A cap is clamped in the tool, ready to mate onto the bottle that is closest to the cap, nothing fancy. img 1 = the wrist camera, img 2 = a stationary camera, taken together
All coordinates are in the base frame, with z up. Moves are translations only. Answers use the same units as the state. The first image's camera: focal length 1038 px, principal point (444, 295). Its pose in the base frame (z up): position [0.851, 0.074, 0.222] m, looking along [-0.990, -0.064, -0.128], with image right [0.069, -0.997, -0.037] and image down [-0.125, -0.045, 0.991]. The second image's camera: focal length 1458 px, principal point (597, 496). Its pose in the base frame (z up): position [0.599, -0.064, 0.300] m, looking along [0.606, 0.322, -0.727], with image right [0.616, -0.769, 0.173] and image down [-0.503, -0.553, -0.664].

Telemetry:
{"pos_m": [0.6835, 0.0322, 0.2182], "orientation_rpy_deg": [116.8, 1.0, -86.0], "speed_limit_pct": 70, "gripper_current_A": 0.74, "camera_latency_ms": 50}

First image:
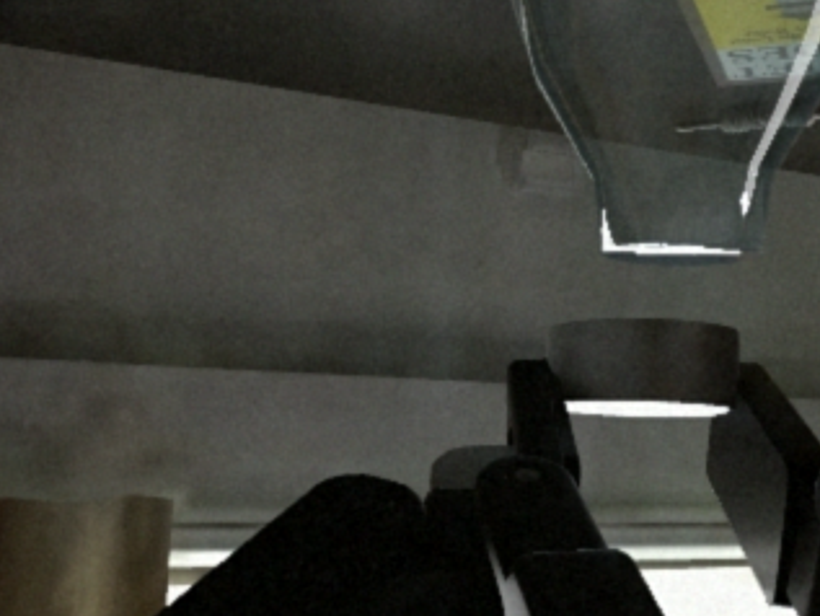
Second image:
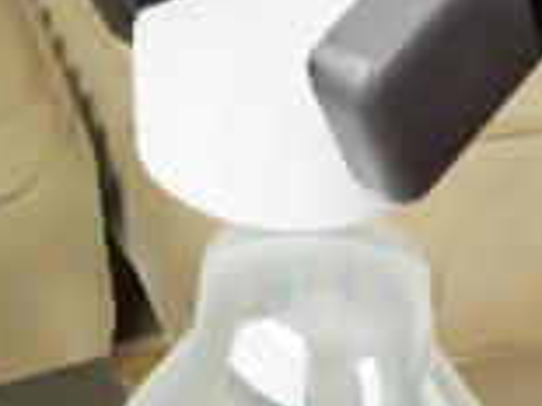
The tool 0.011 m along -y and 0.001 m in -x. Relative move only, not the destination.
[-0.0010, -0.0110, 0.0000]
